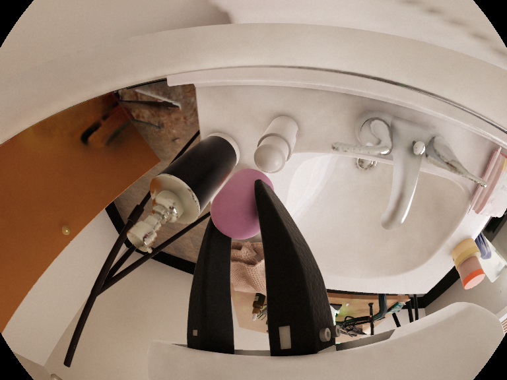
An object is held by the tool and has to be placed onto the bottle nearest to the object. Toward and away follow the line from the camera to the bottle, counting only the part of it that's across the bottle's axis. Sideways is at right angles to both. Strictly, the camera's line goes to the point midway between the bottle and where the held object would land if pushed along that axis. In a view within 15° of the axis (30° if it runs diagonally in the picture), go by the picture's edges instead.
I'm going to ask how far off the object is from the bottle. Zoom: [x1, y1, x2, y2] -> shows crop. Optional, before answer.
[190, 130, 290, 230]
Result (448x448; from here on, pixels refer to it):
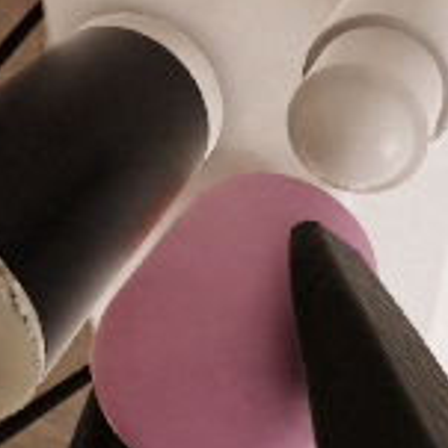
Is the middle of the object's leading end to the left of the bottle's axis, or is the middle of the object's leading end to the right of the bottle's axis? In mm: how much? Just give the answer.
2.2 mm left
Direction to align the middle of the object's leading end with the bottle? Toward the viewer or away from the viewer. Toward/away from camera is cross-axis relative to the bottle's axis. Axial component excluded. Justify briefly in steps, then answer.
Leading end at [272, 269], bottle at [344, 154]
Gap along the axis ≈ 34.0 mm
Pushed straight on, it lands at [320, 177]
Its miss has a component of 30.7 px away from the viewer
Scale that way ≈ 4.28 px/mm
Offset = 30.7 / 4.28 = 7.2 mm
=> toward
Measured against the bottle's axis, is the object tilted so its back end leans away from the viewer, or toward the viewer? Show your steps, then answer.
Leading end at [272, 269]
30 mm back along its center line: [217, 368]
If it were straight, that would be at [214, 382]
The difference has a component of 13.7 px toward the viewer
At about 4.76 px/mm, that's 13.7 / 4.76 = 2.9 mm
Its back end leans asin(2.9 / 30) = 6° that way, so its leading end points away from the viewer
=> toward
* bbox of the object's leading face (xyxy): [172, 170, 378, 358]
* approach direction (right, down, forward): [0.27, -0.55, 0.79]
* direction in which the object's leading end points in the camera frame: [0.25, -0.47, 0.84]
